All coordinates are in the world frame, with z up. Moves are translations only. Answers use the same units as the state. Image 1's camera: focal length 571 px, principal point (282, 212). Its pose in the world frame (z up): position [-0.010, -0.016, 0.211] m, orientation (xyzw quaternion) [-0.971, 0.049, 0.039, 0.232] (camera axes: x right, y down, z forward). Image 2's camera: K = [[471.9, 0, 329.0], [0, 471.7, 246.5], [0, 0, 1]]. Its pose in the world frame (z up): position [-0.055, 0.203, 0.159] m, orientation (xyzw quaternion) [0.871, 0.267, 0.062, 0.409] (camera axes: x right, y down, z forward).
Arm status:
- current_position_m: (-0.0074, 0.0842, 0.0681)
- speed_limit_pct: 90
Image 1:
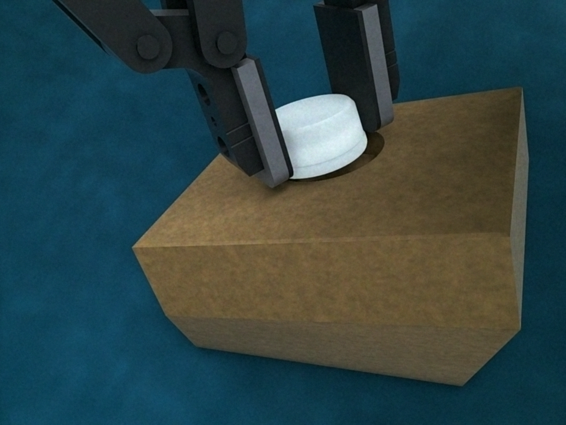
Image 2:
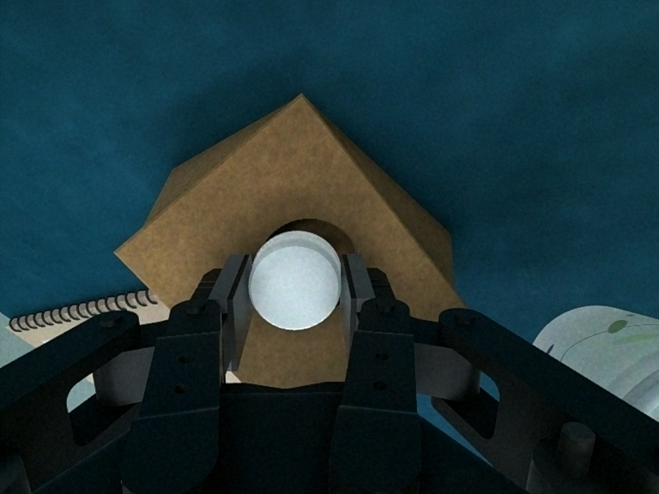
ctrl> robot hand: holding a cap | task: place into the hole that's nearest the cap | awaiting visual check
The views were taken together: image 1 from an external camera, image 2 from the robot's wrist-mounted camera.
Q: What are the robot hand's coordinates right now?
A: (-0.0074, 0.0842, 0.0681)
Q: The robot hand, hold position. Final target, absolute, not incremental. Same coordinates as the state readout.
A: (-0.0074, 0.0842, 0.0681)
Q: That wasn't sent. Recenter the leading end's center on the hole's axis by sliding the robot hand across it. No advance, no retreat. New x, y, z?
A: (-0.0045, 0.0871, 0.0667)
